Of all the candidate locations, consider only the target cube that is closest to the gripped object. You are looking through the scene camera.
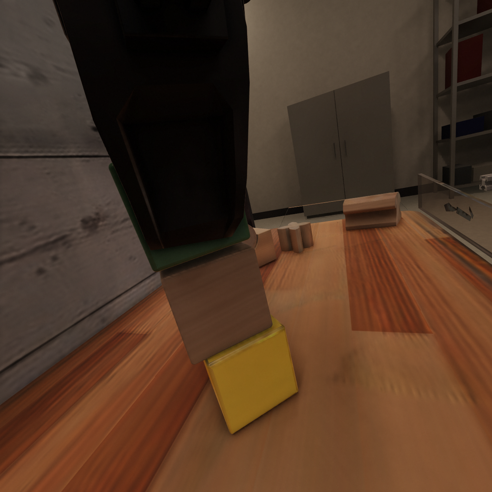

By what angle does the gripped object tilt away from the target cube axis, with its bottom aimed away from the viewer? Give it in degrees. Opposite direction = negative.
+7
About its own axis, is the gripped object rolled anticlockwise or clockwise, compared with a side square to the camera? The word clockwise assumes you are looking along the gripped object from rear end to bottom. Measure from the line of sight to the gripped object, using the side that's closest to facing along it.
Anticlockwise
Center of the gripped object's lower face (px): (196, 241)
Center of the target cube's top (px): (199, 251)
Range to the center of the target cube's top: 8.2 cm
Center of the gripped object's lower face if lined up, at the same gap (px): (196, 240)
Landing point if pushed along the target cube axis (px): (199, 252)
